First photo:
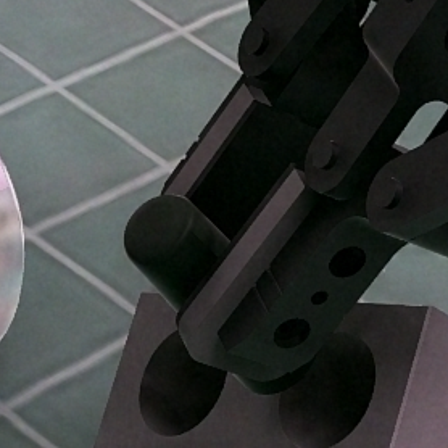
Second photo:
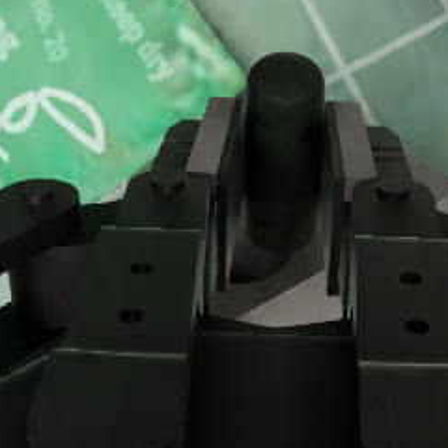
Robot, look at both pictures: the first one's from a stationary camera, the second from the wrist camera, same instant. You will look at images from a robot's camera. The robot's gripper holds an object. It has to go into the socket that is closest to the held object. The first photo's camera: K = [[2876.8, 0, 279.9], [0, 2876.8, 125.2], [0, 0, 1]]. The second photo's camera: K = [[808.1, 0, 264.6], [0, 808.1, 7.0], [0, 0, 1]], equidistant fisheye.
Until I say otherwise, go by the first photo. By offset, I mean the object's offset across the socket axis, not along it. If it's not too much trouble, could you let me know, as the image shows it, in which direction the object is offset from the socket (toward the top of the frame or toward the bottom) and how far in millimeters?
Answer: Toward the top of the frame, 1.6 mm

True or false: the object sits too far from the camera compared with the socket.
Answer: True

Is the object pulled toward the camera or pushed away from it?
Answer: pushed

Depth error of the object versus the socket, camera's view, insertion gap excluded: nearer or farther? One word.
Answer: farther

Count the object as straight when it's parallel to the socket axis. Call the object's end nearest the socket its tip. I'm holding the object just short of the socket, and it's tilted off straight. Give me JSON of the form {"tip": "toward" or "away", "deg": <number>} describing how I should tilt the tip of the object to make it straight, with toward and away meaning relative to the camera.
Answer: {"tip": "toward", "deg": 4}

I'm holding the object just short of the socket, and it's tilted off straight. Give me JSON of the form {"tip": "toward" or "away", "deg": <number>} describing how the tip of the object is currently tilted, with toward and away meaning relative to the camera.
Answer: {"tip": "away", "deg": 4}

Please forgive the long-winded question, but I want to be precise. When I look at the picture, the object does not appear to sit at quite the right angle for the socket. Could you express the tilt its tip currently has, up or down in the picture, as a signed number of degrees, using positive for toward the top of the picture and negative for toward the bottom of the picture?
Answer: -13°

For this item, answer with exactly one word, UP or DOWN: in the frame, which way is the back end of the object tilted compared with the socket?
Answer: UP
